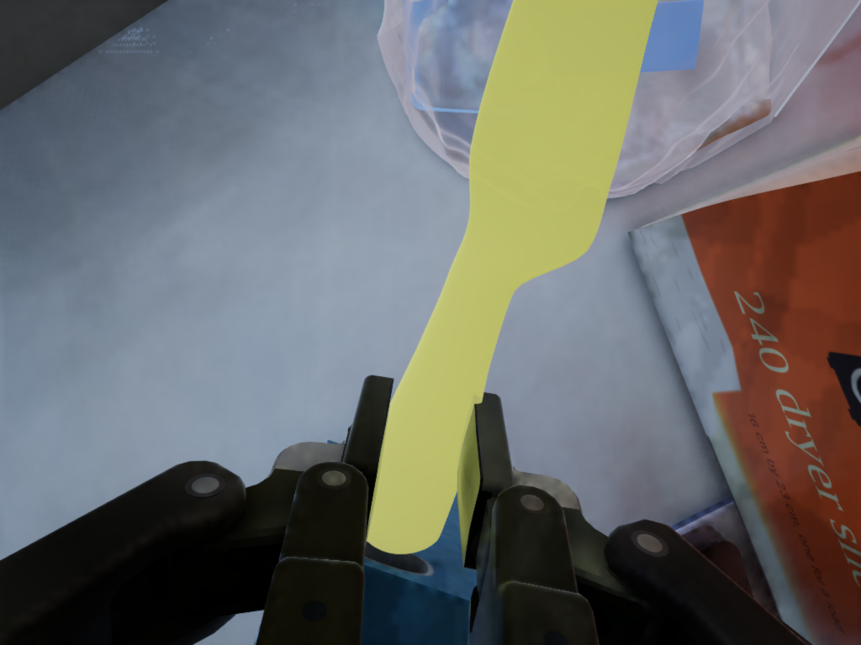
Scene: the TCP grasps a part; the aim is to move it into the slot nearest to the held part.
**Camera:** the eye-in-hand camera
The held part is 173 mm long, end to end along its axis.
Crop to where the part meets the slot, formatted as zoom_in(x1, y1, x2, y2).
zoom_in(250, 300, 560, 610)
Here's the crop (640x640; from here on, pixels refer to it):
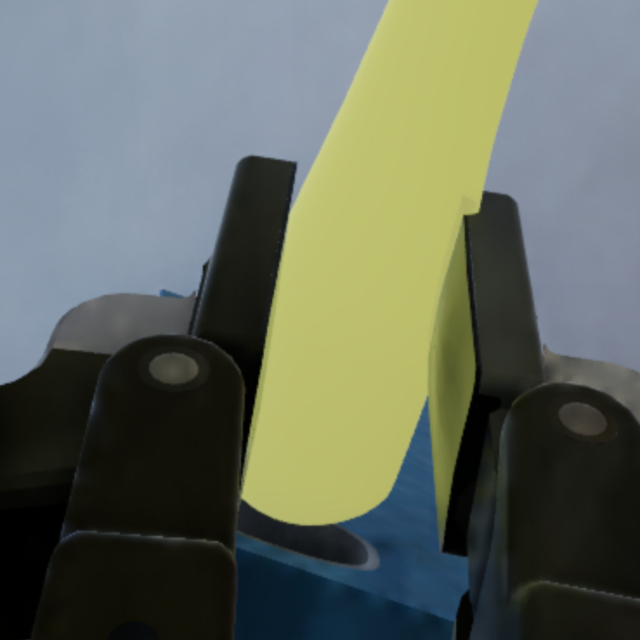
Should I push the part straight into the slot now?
Not yet. Swing the part's rear end 28.1° farther from the camera, pivoting on its leading end. Move the part 2.2 mm left. Then slide it straight in.
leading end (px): (289, 515)
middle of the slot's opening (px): (270, 519)
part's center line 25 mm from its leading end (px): (335, 391)
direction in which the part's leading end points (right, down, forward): [-0.26, 0.81, 0.52]
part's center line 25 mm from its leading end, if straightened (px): (359, 346)
